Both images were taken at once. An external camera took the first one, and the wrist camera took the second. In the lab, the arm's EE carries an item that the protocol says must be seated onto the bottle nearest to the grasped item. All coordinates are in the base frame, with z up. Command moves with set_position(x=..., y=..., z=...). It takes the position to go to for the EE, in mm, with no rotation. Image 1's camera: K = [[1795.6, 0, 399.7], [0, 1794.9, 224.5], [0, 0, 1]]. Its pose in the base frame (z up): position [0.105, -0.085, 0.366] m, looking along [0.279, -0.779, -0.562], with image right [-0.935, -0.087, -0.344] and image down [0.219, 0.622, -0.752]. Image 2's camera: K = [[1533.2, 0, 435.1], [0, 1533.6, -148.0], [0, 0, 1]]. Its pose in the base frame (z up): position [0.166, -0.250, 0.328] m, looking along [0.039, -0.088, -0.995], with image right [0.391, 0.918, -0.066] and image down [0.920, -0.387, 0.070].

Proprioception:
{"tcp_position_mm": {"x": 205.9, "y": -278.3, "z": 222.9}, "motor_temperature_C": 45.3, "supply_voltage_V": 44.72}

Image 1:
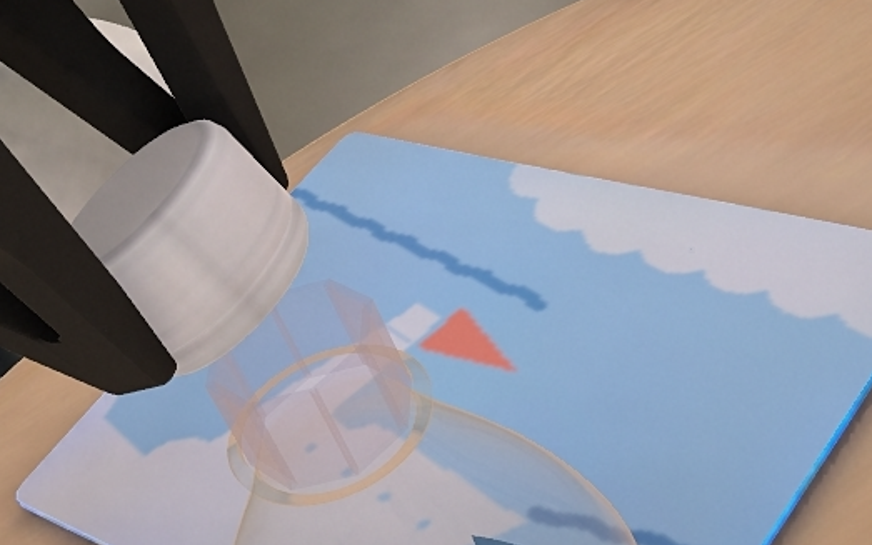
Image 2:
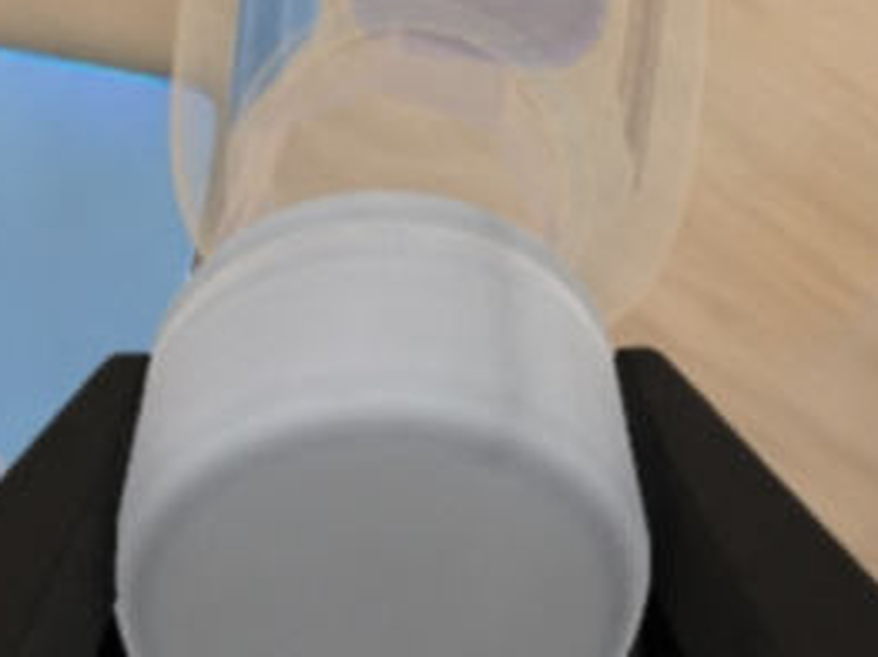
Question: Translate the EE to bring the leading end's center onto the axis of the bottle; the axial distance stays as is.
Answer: set_position(x=200.7, y=-276.8, z=222.9)
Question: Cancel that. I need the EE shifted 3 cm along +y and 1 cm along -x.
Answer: set_position(x=195.9, y=-248.3, z=222.9)
